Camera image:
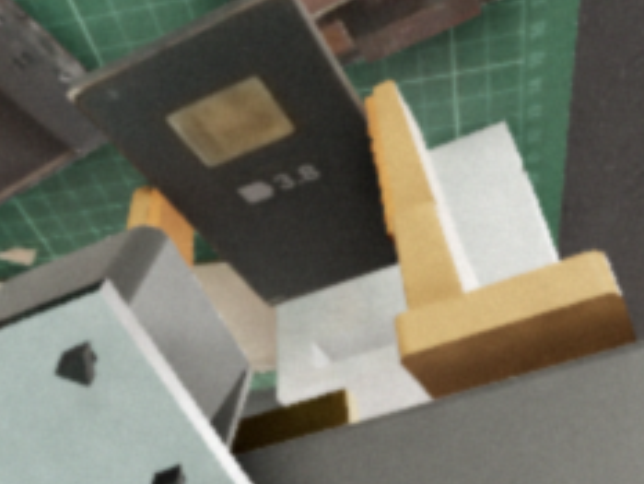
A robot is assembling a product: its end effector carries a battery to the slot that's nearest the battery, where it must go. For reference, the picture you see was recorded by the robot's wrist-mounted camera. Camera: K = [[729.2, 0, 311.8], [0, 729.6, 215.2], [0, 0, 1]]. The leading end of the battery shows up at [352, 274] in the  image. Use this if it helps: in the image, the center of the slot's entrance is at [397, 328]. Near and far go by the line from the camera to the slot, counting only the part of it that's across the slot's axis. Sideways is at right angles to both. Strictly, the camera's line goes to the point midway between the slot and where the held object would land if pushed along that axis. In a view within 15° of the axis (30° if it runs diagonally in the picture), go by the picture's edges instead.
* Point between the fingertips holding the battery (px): [271, 161]
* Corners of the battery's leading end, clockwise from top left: [269, 295], [442, 236], [445, 250], [268, 309]
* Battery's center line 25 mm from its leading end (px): [304, 212]
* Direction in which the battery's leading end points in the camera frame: [0.46, 0.60, 0.66]
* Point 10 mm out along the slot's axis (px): [383, 309]
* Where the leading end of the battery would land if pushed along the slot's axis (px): [399, 335]
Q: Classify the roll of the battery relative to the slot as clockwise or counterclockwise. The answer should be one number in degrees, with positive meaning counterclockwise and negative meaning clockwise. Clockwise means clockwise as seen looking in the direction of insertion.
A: -1
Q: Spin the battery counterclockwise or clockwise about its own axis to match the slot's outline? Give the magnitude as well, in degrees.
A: 1° counterclockwise
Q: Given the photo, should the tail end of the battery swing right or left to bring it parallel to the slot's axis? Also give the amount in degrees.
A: 0°
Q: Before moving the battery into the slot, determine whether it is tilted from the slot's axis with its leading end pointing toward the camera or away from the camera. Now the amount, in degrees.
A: 0°
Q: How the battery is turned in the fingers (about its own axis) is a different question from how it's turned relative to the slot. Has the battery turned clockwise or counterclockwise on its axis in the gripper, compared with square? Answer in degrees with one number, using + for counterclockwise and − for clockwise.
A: -1
